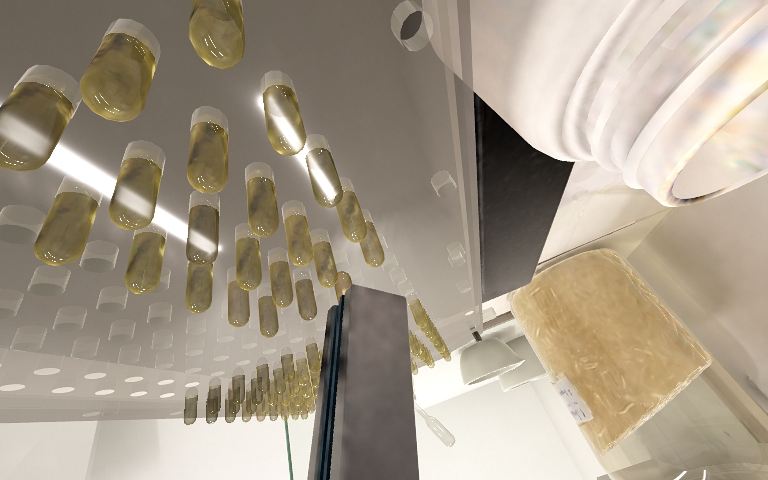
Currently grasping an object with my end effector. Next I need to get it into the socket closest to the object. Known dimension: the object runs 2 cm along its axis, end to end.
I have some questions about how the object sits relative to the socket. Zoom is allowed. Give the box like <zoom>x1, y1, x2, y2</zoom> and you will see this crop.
<zoom>300, 230, 400, 330</zoom>
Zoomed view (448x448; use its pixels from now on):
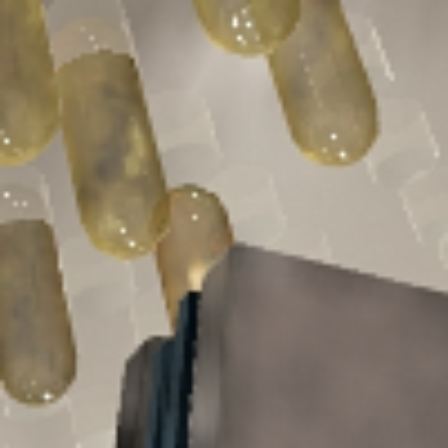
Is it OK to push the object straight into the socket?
No. Tilt the object's tail end 4.9° toward the camera, pivoting on its leading end. Shift the object 0.7 mm right and 3.9 mm away from the camera. Then guide it straight in.
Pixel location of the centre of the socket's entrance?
x=183, y=165
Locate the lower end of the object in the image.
x=180, y=189
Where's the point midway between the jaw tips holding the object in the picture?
x=294, y=339
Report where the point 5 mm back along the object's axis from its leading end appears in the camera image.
x=195, y=248
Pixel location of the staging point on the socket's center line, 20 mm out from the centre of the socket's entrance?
x=243, y=391
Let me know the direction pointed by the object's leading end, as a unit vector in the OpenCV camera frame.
[-0.29, -0.83, 0.48]
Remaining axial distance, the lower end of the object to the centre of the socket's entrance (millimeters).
4.4 mm
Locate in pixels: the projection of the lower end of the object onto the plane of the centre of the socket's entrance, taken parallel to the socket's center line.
x=168, y=142
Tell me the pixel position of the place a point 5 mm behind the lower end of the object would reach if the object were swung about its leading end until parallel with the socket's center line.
x=195, y=245
